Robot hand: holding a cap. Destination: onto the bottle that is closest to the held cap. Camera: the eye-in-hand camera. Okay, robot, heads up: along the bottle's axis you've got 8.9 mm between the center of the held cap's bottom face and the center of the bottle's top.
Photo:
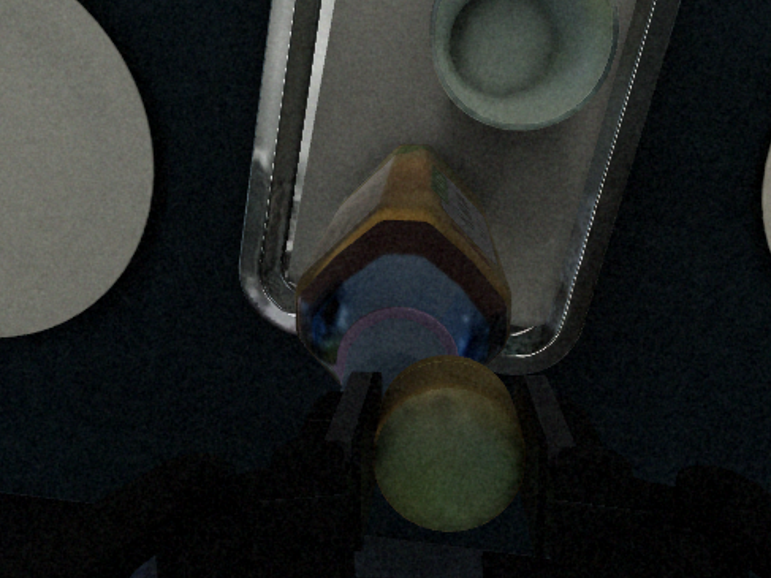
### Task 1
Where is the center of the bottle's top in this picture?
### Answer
(394, 402)
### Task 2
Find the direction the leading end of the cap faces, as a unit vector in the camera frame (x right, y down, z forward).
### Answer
[0.02, -0.11, 0.99]
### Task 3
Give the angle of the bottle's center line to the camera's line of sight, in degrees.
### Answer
30°
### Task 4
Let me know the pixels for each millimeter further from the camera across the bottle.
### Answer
3.6
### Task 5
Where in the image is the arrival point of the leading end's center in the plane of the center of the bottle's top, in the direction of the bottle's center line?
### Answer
(446, 401)
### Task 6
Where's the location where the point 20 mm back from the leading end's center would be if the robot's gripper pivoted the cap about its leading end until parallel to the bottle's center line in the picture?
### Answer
(448, 473)
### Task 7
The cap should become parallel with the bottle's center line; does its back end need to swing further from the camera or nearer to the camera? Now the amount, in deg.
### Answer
further, 10°
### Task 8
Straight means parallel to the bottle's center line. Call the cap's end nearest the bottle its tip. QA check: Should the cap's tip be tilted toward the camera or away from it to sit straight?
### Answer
The tip should be tilted 10° toward the camera.
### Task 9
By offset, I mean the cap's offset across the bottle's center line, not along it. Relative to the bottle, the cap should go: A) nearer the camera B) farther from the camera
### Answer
B
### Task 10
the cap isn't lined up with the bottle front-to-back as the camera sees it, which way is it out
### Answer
forward, toward the camera
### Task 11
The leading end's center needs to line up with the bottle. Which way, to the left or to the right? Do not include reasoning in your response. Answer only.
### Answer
left
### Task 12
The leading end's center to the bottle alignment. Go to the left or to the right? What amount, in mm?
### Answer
left, 12.9 mm
